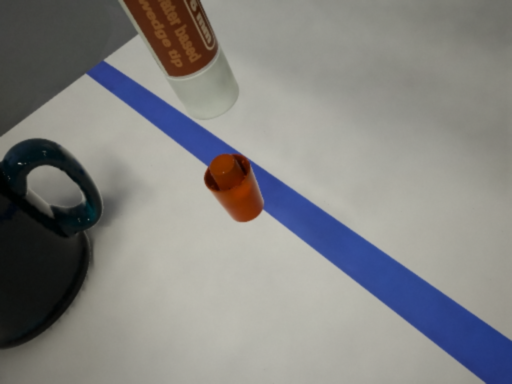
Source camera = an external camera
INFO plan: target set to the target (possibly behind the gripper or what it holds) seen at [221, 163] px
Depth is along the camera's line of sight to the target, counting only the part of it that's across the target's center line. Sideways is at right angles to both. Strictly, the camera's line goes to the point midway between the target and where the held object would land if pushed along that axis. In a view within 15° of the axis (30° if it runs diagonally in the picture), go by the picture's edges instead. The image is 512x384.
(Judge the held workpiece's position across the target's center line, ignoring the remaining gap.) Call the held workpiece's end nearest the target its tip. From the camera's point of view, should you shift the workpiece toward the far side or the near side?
The far side
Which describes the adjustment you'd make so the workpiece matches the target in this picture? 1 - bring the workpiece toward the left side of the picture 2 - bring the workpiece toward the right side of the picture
1
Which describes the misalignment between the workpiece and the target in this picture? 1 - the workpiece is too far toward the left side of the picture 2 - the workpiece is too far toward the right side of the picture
2
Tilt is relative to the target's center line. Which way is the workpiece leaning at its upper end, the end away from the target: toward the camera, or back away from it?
Toward the camera
